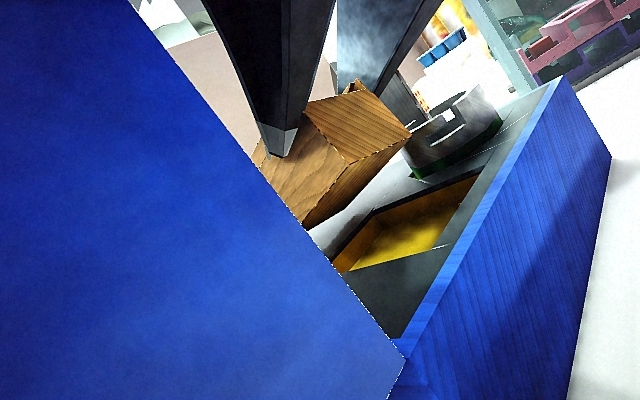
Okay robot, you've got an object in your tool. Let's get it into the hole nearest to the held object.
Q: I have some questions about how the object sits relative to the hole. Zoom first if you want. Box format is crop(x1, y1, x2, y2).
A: crop(170, 0, 560, 390)
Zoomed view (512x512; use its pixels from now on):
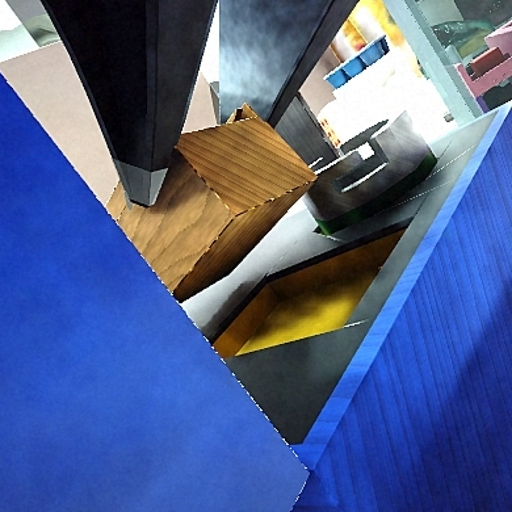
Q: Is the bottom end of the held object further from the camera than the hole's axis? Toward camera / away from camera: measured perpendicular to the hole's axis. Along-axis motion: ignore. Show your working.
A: Lower end at x=231, y=251, hole at x=292, y=295
Gap along the axis ≈ 16.1 mm
Pushed straight in, it lands at x=260, y=293
Its miss has a component of 19.7 px further from the camera
Scale that way ≈ 0.89 px/mm
Offset = 19.7 / 0.89 = 22.1 mm
Final answer: yes
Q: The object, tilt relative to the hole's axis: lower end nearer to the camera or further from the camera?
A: nearer
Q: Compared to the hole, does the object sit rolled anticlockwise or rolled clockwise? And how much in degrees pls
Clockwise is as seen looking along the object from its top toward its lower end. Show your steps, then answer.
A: Across its lower end, its midline runs from x=191, y=297 to x=282, y=194
Matched to the hole, that would run from x=196, y=294 to x=277, y=197
So it's rolled about 6° anticlockwise
Final answer: anticlockwise, 6°
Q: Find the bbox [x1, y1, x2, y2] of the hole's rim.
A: [179, 216, 414, 369]
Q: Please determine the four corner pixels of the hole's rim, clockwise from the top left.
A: x=263, y=277, x=414, y=216, x=342, y=327, x=179, y=369
